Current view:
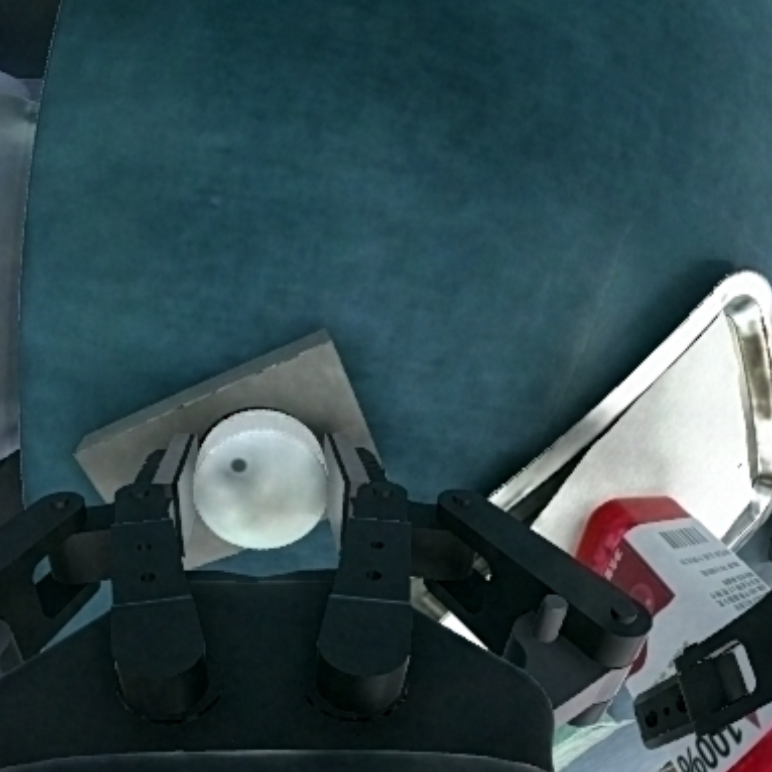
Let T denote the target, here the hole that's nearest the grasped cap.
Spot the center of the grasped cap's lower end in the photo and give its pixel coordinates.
(260, 468)

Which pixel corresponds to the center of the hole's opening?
(258, 465)

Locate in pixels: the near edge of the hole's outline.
(256, 406)

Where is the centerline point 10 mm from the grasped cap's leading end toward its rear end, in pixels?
(261, 482)

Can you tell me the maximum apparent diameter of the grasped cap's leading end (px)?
126

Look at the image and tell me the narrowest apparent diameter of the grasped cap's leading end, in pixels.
113

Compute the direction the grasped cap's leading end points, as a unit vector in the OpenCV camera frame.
[-0.05, -0.30, 0.95]

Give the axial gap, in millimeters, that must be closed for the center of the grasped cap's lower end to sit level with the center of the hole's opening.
2.7 mm

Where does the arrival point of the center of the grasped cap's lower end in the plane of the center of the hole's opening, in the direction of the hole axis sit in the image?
(260, 464)

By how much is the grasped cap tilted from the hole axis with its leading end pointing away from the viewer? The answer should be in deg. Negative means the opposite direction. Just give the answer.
5

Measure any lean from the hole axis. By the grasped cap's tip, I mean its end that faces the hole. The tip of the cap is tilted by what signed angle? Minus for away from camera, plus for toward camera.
-5°
